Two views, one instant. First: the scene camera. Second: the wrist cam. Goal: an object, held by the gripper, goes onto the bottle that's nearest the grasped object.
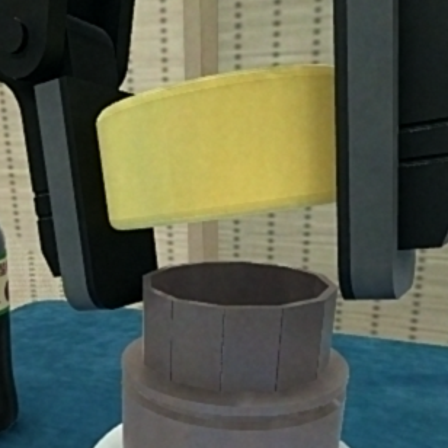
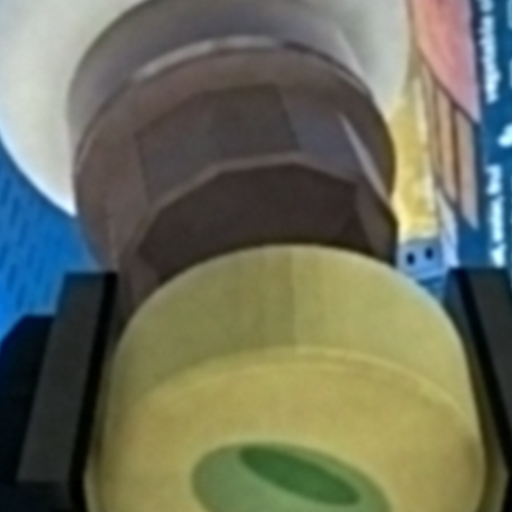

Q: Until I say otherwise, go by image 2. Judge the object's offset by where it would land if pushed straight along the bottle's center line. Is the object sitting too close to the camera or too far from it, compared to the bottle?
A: Too far
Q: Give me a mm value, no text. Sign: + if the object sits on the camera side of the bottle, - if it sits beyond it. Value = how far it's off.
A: -5.7
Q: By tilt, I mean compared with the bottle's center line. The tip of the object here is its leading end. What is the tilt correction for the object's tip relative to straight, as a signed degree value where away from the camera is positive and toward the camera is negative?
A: -5°
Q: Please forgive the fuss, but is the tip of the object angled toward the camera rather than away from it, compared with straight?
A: No
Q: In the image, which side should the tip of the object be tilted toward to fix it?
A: Left
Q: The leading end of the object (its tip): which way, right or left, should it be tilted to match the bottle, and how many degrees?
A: Left, 9°
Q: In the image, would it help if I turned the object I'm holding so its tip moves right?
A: No
